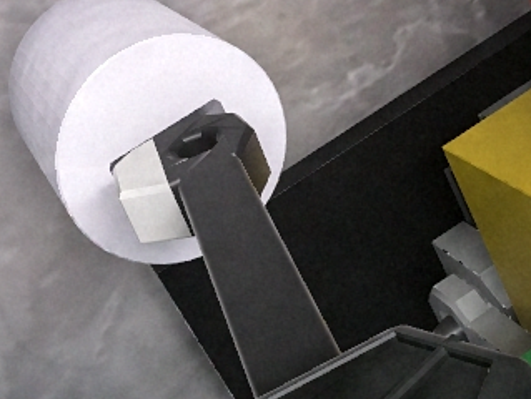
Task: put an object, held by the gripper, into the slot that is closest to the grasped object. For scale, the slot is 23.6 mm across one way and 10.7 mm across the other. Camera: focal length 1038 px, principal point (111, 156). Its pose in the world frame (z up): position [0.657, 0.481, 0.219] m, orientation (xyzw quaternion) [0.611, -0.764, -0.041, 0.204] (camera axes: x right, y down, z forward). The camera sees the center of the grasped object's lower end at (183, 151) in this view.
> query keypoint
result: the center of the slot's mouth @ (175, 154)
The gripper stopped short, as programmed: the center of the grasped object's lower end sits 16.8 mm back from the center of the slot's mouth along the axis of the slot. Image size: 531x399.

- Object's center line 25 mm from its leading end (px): (213, 222)
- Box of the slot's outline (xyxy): [106, 96, 241, 211]
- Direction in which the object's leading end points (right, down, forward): [-0.10, -0.41, 0.91]
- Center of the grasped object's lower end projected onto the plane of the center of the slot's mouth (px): (153, 122)
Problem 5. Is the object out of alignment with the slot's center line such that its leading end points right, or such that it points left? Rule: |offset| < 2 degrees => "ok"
Right
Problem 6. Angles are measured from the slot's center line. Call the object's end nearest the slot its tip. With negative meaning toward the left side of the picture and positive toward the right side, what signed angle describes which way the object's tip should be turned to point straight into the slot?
-9°
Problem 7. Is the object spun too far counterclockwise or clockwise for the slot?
Clockwise
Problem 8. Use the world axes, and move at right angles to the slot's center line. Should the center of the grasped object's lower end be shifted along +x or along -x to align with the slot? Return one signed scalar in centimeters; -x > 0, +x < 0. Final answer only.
0.7
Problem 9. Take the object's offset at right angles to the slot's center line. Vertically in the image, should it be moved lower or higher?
Lower
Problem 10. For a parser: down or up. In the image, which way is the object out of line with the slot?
up
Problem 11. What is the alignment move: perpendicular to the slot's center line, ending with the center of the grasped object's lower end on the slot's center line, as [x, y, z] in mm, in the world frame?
[-7.1, -3.1, 0.0]
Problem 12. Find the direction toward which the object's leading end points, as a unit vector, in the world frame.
[0.06, -0.17, -0.98]
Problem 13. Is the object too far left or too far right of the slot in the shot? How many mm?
Left, 4 mm
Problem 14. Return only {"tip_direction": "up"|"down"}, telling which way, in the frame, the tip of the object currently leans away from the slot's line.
{"tip_direction": "up"}
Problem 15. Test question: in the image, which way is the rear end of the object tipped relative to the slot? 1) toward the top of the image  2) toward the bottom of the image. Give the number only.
2
